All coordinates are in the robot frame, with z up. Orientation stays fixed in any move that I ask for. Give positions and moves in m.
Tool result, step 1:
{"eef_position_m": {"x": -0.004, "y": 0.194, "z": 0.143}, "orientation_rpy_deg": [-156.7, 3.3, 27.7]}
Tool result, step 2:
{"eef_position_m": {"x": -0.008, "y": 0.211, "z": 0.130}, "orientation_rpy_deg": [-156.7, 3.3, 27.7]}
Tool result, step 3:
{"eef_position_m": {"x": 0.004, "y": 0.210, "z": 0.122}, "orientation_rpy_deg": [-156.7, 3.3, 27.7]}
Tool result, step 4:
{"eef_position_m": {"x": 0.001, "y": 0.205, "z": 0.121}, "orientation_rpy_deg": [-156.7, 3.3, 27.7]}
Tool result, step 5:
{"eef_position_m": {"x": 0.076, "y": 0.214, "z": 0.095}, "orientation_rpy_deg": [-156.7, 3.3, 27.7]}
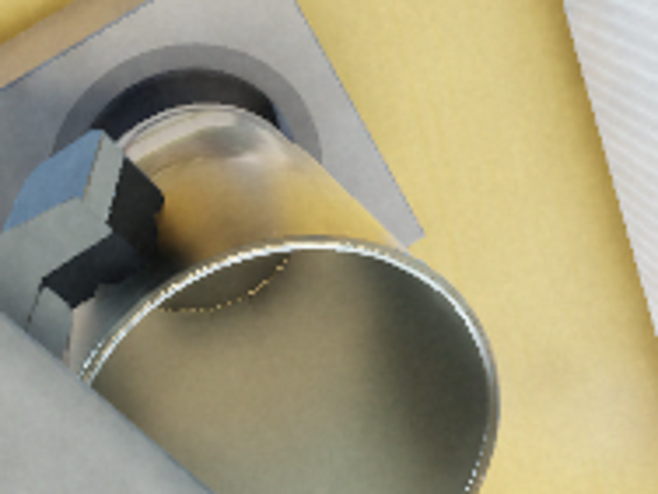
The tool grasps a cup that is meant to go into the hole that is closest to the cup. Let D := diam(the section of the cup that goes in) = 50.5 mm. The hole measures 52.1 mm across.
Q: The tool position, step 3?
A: {"x": 0.004, "y": 0.210, "z": 0.122}
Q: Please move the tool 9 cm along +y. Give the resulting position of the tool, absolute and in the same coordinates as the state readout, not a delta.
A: {"x": 0.076, "y": 0.304, "z": 0.095}
